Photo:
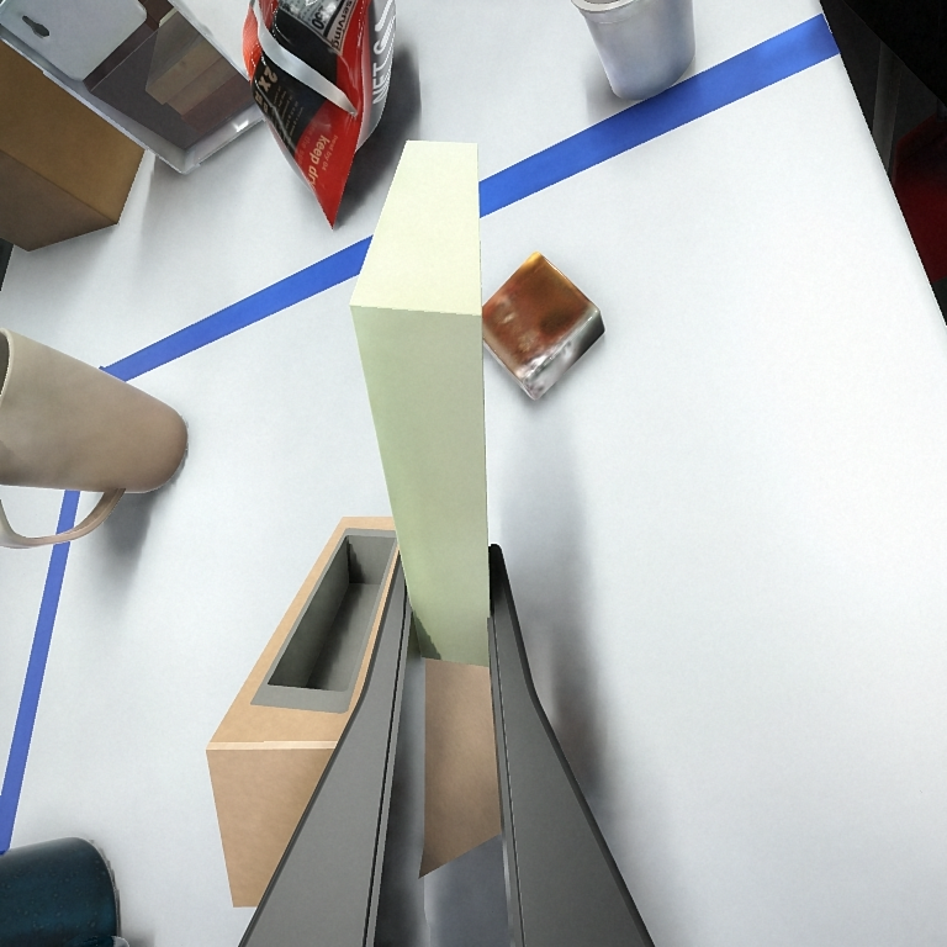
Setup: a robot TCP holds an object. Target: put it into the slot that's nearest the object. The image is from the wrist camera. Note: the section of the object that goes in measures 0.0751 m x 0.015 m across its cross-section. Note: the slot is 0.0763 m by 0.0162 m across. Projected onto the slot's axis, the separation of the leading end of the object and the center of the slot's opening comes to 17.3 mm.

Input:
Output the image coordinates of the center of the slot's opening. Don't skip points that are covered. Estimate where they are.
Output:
x=346, y=593
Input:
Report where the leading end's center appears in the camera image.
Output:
x=459, y=529
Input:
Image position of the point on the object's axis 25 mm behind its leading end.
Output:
x=457, y=453
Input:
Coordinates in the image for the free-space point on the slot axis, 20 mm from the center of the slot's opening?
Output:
x=340, y=521
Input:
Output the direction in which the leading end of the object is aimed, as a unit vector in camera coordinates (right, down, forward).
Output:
[0.00, 0.74, 0.68]
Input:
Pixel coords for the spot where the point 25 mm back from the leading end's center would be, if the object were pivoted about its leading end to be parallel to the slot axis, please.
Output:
x=457, y=431
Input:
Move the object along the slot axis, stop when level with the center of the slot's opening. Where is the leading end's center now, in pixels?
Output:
x=459, y=590
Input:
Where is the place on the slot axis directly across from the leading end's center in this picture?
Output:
x=341, y=531
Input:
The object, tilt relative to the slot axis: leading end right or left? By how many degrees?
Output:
Right, 3.0°
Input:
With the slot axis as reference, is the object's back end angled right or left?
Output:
Left
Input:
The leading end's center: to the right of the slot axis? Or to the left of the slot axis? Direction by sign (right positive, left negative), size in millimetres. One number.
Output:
+29.0
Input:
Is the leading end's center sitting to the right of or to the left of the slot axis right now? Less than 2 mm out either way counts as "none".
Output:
Right
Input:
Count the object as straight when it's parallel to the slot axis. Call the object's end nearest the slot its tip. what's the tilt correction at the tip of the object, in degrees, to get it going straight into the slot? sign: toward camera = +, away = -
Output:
+25.6°
